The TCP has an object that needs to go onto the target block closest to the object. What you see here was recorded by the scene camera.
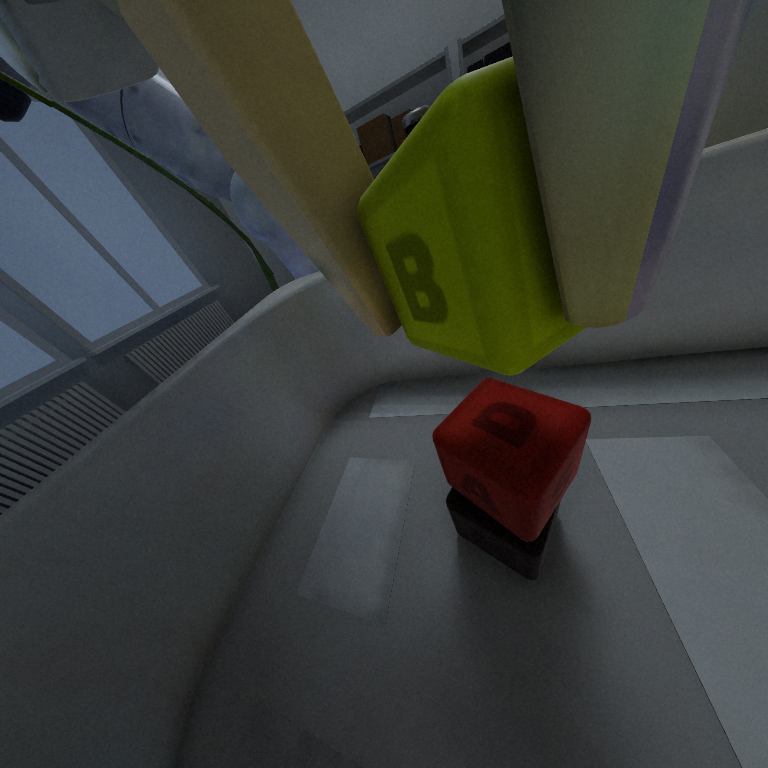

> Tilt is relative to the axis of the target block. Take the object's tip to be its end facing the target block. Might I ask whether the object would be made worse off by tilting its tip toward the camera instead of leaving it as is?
Yes
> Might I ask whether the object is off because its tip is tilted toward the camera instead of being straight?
Yes
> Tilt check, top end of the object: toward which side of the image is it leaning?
Left
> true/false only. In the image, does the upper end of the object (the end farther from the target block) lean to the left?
true
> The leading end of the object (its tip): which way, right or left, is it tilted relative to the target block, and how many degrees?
Right, 8°
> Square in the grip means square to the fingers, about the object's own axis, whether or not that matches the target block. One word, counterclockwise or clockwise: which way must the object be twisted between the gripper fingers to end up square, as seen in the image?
counterclockwise
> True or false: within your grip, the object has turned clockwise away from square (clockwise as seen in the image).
True
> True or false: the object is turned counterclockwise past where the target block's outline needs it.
False
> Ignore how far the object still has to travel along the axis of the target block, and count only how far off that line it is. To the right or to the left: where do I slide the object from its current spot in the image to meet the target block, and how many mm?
To the left, 2 mm
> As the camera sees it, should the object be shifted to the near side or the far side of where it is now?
the far side
